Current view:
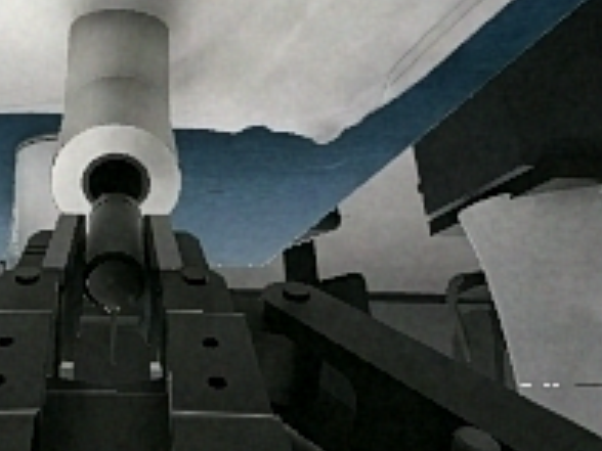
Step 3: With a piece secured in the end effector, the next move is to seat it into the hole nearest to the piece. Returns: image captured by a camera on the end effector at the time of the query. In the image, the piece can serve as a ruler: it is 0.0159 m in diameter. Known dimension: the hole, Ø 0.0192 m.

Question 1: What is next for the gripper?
Tilt the piece's tail end 12° further from the camera, pivoting on its leading end. Shift the piece 2 mm further from the camera. Then slide it straight in.
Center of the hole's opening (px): [115, 184]
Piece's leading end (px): [115, 217]
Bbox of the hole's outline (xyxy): [88, 159, 143, 207]
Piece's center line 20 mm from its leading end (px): [115, 242]
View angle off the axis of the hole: 29°
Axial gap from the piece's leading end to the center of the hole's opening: 25 mm
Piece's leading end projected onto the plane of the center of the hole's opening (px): [116, 177]
